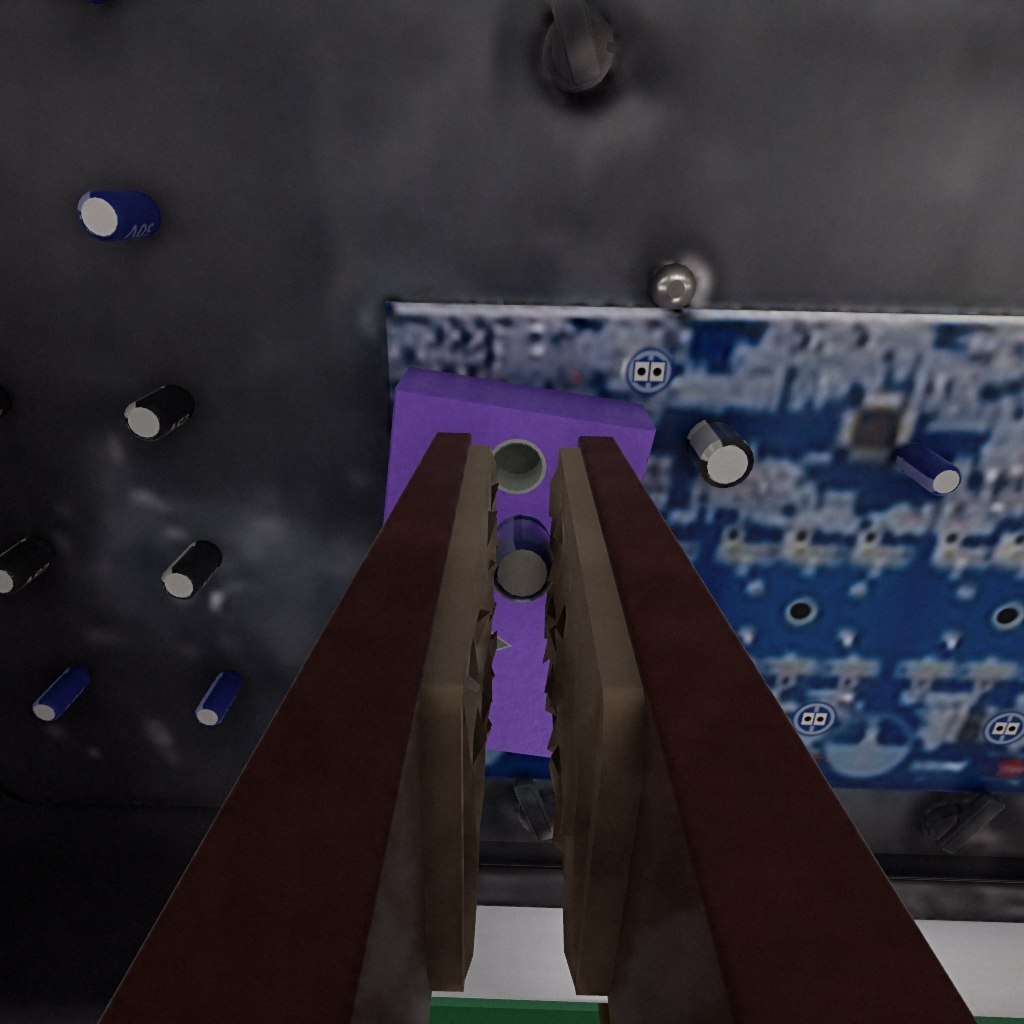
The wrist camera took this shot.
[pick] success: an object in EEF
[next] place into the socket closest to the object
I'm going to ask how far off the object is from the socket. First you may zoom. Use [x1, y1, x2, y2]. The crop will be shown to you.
[400, 380, 670, 650]
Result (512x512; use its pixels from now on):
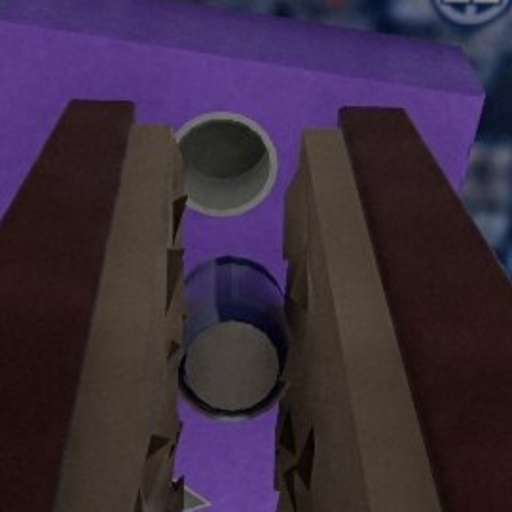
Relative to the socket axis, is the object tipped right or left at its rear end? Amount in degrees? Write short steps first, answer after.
Leading end at [229, 304]
10 mm back along its center line: [231, 360]
If it were straight, that would be at [228, 396]
The difference has a component of 2.5 px right
At about 19.93 px/mm, that's 2.5 / 19.93 = 0.1 mm
Its rear end leans asin(0.1 / 10) = 1° that way, so its leading end points left
Answer: right, 1°
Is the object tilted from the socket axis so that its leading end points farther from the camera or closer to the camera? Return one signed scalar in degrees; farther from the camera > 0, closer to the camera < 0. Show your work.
If it were straight, the object would be seen about 27° from end-on
It's seen about 16° from end-on
Its rear end leans 27 - 16 = 11° closer to the camera, so its leading end points farther from the camera
Answer: 11
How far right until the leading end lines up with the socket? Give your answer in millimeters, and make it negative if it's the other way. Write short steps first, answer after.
Leading end at [229, 304], socket at [221, 165]
Gap along the axis ≈ 26.4 mm
Pushed straight in, it lands at [233, 144]
Its miss has a component of 10.9 px right
Scale that way ≈ 13.18 px/mm
Offset = 10.9 / 13.18 = 0.8 mm
Answer: -0.8
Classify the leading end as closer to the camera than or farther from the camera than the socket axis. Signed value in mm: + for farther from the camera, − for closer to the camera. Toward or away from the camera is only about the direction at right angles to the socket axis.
-1.7
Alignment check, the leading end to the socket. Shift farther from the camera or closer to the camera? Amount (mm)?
farther, 1.7 mm
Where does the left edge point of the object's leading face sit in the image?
[174, 303]
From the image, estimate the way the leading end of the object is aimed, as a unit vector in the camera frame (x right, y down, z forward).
[0.00, -0.24, 0.97]
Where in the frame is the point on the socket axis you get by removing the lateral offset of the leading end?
[214, 330]
